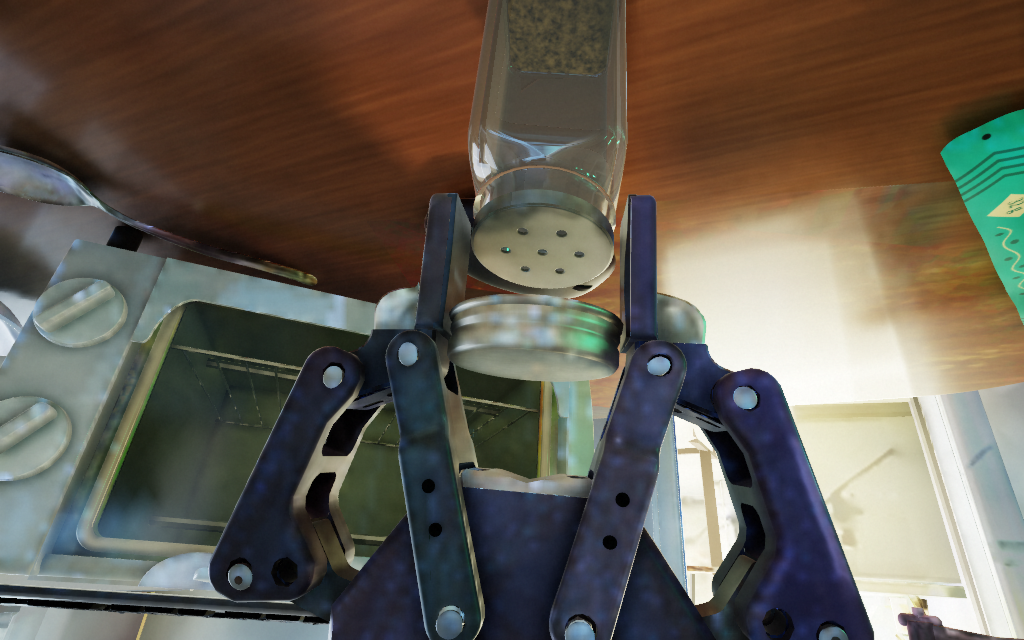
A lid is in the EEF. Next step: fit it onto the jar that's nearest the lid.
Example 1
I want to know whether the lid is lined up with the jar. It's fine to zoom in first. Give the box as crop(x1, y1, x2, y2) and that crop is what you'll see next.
crop(410, 140, 700, 430)
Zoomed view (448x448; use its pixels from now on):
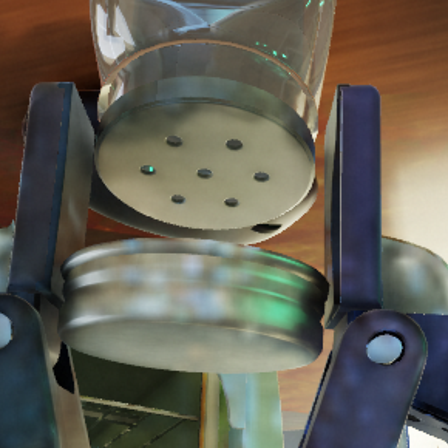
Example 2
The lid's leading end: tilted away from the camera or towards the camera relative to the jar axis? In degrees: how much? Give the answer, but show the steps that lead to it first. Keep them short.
If it were straight, the lid would be seen about 64° from end-on
It's seen about 74° from end-on
Its back end leans 74 - 64 = 10° away from the camera, so its leading end points towards the camera
Answer: towards, 10°
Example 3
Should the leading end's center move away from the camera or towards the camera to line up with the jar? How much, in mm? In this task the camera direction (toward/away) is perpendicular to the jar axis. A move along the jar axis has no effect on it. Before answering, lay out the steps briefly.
Leading end at (196, 281), jar at (203, 175)
Gap along the axis ≈ 23.7 mm
Pushed straight on, it lands at (201, 167)
Its miss has a component of 7.4 px towards the camera
Scale that way ≈ 3.06 px/mm
Offset = 7.4 / 3.06 = 2.4 mm
Answer: away, 2.4 mm
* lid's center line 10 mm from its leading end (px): (193, 339)
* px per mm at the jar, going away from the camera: 3.0
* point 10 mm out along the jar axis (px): (201, 220)
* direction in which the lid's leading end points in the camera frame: [0.06, -0.96, 0.27]
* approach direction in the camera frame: [0.06, -0.89, 0.45]
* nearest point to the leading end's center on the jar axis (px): (198, 288)
